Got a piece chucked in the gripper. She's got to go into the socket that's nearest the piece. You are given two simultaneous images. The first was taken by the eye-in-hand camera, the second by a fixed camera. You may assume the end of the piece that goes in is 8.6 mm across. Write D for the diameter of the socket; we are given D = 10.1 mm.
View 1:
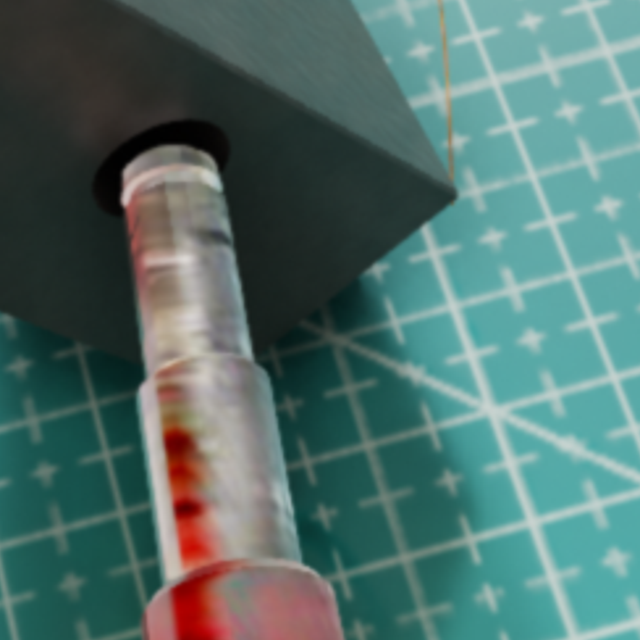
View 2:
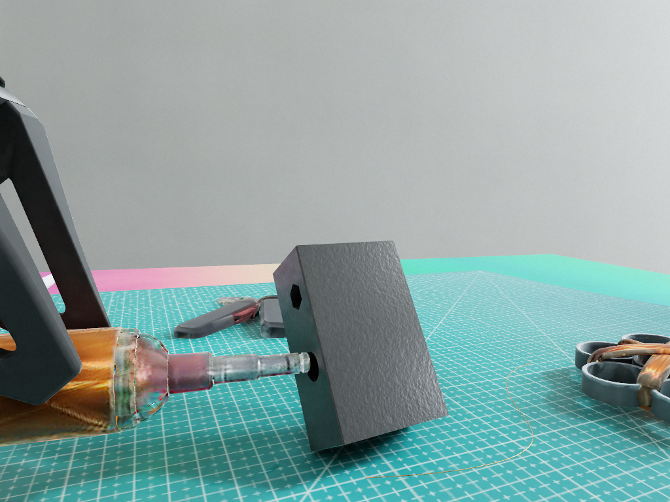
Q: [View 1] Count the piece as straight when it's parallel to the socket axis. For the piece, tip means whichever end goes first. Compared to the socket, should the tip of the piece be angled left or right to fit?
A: Left.
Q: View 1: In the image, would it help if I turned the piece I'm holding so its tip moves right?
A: No
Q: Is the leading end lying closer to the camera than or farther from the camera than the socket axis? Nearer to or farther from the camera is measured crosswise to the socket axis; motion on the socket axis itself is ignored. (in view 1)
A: Closer
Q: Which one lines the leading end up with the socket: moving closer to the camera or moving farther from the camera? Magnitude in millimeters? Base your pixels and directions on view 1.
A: Farther, 1.9 mm
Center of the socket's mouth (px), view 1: x=161, y=170
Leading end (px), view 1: x=167, y=167
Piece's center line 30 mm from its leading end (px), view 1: x=231, y=567
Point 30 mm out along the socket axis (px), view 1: x=332, y=532
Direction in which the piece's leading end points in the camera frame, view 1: [-0.14, -0.81, 0.57]
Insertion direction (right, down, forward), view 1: [-0.37, -0.74, 0.56]
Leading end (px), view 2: x=308, y=362
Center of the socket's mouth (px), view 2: x=311, y=366
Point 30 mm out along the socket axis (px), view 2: x=226, y=382
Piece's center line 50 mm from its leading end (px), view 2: x=152, y=375
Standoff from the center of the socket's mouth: 1.3 mm
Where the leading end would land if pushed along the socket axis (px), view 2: x=312, y=361
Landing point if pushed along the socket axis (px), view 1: x=160, y=152
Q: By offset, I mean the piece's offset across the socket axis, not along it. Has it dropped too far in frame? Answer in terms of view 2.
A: No
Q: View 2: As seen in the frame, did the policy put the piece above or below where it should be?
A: Above
